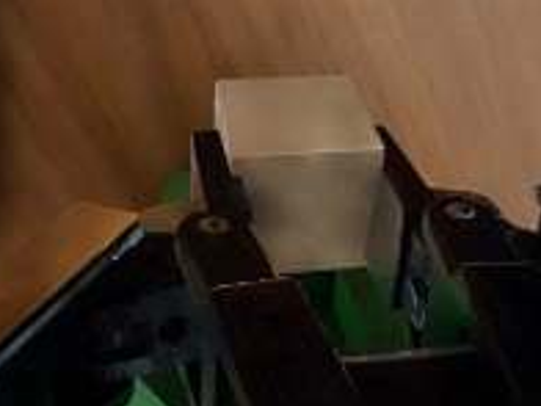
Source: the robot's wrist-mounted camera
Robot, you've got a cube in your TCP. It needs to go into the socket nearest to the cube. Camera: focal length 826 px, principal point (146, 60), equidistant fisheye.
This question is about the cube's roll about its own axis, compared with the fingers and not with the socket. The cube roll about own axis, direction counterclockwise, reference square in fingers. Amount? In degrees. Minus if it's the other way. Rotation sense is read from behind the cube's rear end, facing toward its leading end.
0
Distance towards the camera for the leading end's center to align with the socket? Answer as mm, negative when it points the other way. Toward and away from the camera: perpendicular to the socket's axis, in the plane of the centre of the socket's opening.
+7.9
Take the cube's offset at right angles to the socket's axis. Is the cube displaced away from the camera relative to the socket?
Yes
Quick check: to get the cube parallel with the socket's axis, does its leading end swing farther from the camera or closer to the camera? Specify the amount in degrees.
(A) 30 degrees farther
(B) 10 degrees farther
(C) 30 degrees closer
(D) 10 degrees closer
D
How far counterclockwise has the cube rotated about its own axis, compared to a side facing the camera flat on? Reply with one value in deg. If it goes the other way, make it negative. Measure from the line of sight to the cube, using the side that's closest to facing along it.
+13
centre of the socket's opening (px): (279, 306)
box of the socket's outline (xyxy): [196, 262, 374, 358]
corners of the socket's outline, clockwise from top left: (196, 267), (337, 262), (374, 349), (208, 358)
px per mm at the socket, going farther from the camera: 2.6
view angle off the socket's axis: 56 degrees
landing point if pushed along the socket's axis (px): (280, 286)
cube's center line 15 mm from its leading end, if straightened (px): (289, 163)
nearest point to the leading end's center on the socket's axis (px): (284, 246)
